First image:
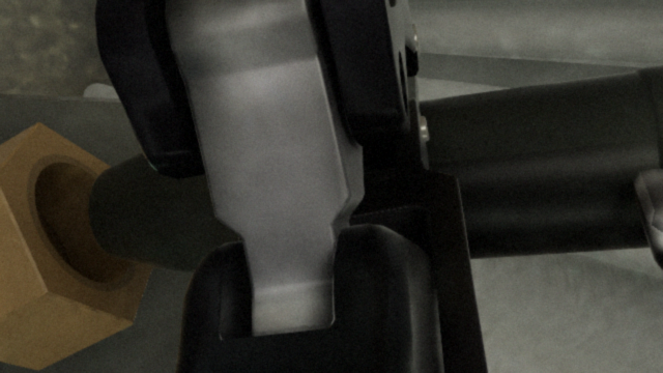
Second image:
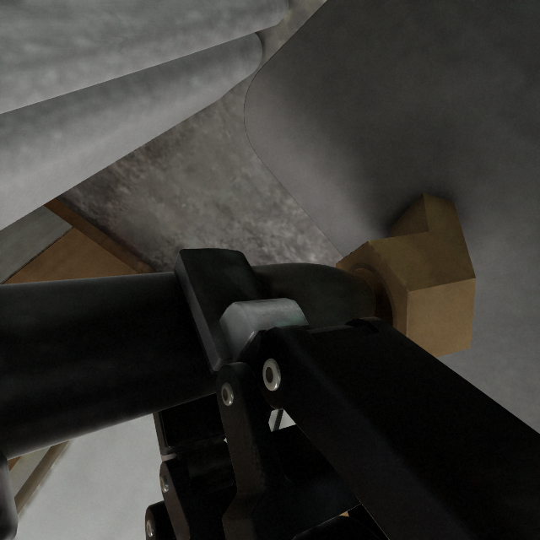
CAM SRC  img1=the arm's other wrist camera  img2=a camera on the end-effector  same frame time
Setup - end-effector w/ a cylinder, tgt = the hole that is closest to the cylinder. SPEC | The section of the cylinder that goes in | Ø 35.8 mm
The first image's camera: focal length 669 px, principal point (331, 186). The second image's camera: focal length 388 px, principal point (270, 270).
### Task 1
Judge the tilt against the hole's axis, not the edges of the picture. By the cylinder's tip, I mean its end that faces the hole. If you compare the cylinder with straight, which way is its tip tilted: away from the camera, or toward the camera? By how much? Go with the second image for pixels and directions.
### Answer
Away from the camera, 20 degrees

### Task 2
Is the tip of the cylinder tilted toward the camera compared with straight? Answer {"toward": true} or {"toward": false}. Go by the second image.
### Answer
{"toward": false}

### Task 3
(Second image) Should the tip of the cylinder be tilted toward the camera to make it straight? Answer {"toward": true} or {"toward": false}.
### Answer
{"toward": true}

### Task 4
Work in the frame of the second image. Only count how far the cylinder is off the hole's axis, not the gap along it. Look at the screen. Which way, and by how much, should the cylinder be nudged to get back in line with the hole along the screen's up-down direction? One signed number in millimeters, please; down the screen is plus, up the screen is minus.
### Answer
+4.5 mm
